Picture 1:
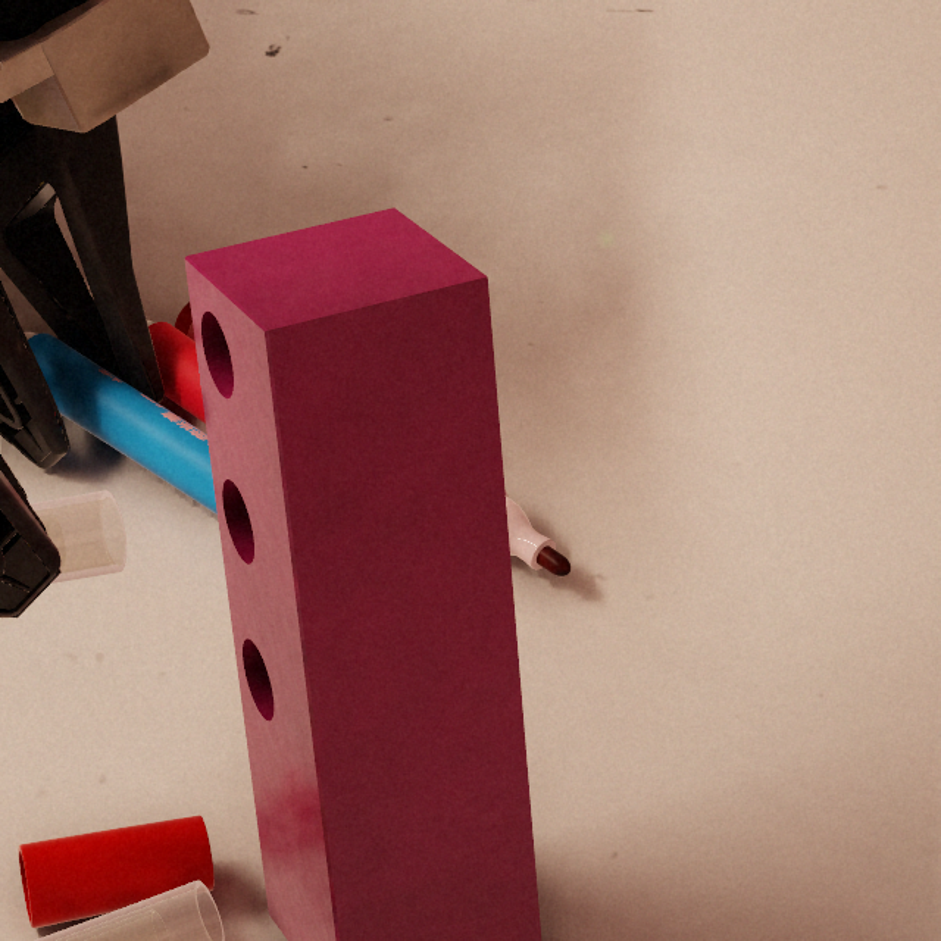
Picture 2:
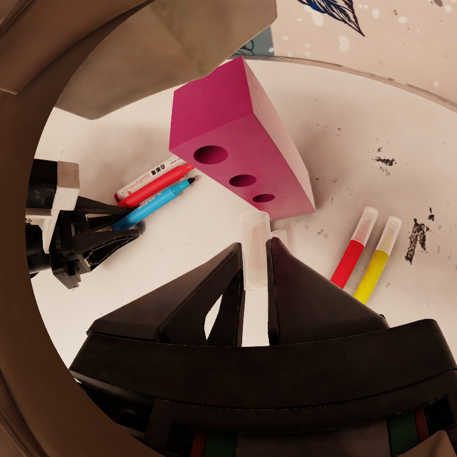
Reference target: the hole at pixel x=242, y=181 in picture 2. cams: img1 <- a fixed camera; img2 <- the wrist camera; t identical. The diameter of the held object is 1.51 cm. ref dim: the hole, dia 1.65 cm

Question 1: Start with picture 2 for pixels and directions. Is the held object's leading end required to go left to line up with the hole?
Yes

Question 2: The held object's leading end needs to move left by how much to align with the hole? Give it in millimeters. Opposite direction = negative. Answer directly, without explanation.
4.1

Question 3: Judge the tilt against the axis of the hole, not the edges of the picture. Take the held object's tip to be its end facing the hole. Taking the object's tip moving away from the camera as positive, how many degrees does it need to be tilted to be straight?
-5°

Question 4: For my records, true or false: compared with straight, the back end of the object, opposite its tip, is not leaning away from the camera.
True

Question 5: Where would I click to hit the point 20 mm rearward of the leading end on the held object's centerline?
(257, 255)

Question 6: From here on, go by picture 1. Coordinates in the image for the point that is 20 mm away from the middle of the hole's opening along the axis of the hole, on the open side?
(137, 548)

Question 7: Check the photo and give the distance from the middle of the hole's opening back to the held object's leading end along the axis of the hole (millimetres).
26.3

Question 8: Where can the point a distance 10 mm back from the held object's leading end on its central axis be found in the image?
(60, 540)

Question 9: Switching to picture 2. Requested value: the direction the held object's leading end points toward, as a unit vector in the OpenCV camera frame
[-0.04, -0.94, 0.34]

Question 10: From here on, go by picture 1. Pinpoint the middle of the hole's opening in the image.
(238, 521)

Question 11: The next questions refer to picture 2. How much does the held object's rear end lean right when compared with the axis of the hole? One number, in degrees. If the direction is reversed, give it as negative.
-1

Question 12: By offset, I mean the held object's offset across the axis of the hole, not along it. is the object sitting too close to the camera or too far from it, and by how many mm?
too close to the camera, 11.4 mm

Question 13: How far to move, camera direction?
11.4 mm away from the camera.

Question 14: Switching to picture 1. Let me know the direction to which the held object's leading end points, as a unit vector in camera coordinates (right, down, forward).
[0.90, -0.16, 0.40]

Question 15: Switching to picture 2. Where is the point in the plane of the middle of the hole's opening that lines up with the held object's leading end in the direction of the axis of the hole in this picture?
(248, 171)

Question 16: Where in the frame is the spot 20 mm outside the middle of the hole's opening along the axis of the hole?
(246, 212)

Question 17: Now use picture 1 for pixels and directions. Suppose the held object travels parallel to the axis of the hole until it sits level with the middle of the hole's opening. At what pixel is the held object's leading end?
(248, 495)

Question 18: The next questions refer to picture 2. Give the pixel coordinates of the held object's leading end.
(254, 216)

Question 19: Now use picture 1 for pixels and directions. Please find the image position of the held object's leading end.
(113, 531)
